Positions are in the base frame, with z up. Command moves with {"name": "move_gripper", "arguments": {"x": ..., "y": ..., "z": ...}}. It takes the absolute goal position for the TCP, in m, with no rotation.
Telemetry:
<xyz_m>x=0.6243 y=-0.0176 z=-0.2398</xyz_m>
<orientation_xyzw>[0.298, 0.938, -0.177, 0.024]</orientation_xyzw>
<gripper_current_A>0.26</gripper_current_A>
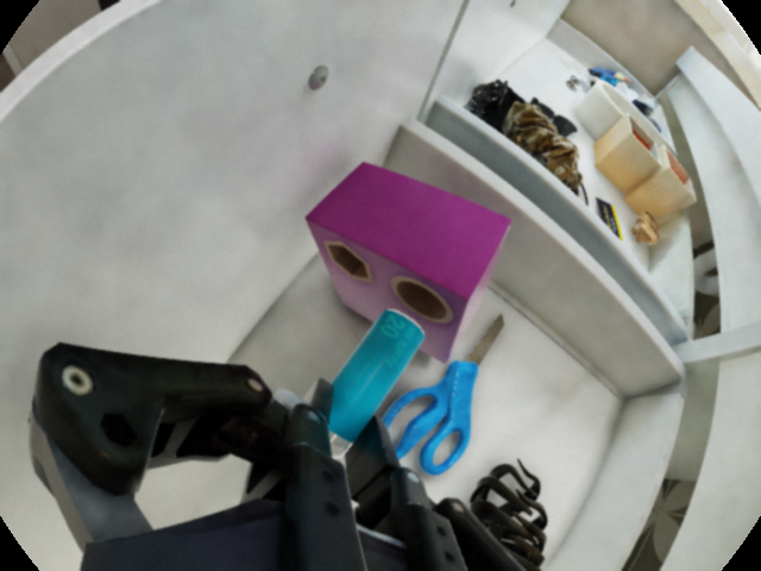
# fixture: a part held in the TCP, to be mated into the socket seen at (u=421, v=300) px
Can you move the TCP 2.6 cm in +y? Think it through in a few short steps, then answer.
Now at x=0.6243 y=-0.0176 z=-0.2398
Move by x=0.0000 y=0.0260 z=0.0000
x: 0.6243 + 0.0000 = 0.6243
y: -0.0176 + 0.0260 = 0.0084
z: -0.2398 + 0.0000 = -0.2398
=> {"name": "move_gripper", "arguments": {"x": 0.6243, "y": 0.0084, "z": -0.2398}}

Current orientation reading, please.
[0.298, 0.938, -0.177, 0.024]
